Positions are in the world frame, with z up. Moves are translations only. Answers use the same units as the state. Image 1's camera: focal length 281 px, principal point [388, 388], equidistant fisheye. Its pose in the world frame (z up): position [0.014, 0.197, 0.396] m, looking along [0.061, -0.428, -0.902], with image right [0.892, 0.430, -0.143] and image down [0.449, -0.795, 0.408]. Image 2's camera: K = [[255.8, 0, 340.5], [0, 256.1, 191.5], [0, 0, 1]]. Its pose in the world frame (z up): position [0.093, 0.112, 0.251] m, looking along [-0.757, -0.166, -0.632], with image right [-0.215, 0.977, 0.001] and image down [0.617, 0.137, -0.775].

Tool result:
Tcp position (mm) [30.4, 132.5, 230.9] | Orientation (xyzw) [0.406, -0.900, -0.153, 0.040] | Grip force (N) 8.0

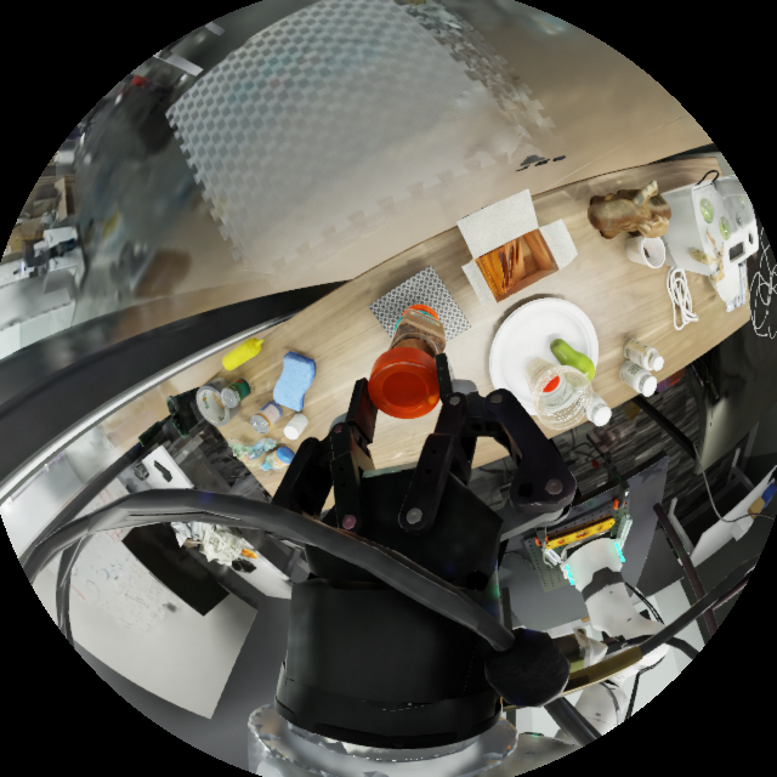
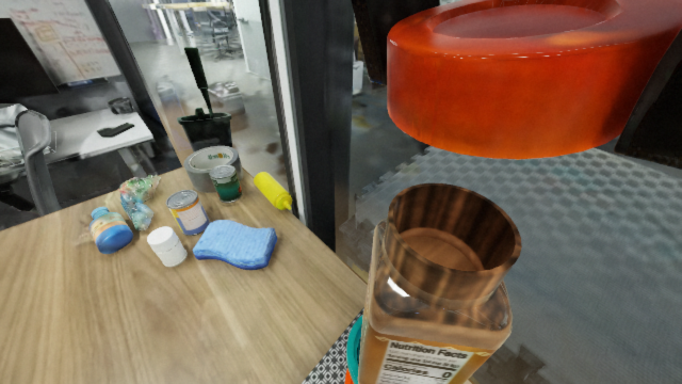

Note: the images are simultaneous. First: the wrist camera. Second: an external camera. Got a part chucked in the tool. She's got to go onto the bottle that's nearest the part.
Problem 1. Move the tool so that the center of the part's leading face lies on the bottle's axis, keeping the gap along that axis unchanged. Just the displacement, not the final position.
[2.0, 0.9, 0.0]

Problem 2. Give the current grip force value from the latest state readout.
8.0 N

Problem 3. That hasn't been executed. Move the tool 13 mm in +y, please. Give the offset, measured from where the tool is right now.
[0.0, 13.0, 0.0]
